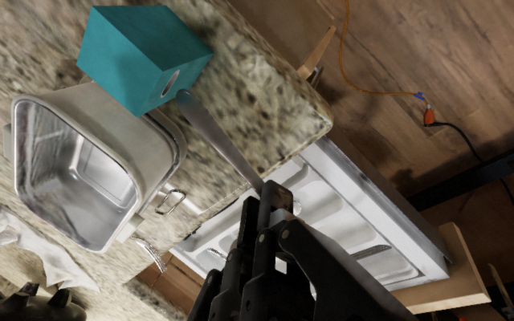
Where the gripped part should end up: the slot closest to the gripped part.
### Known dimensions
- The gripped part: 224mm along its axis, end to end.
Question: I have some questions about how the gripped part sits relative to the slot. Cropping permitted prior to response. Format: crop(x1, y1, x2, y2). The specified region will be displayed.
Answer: crop(120, 40, 270, 190)
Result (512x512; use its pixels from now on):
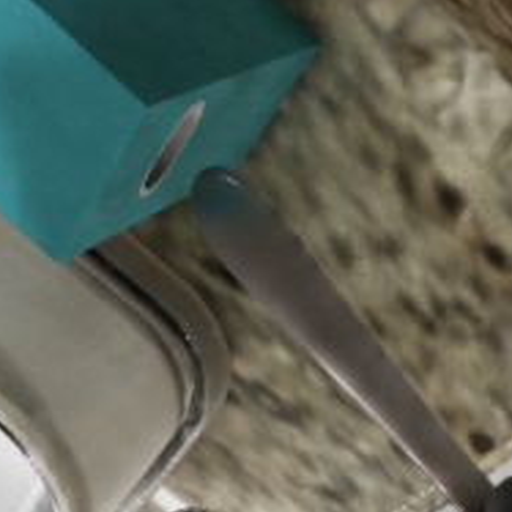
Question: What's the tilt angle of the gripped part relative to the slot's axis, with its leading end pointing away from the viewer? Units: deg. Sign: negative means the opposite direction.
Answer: 9
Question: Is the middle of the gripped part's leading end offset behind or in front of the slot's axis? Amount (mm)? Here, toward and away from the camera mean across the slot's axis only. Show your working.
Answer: Leading end at (198, 175), slot at (171, 150)
Gap along the axis ≈ 4.8 mm
Pushed straight in, it lands at (179, 158)
Its miss has a component of 11.7 px away from the viewer
Scale that way ≈ 1.5 px/mm
Offset = 11.7 / 1.5 = 7.8 mm
Answer: 7.8 mm behind
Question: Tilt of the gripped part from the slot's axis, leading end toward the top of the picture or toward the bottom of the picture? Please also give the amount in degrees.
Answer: 7° up
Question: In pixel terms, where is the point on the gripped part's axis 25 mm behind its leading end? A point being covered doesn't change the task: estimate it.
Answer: (278, 268)
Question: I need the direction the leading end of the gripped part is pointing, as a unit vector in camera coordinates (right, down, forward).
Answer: [-0.65, -0.76, 0.01]
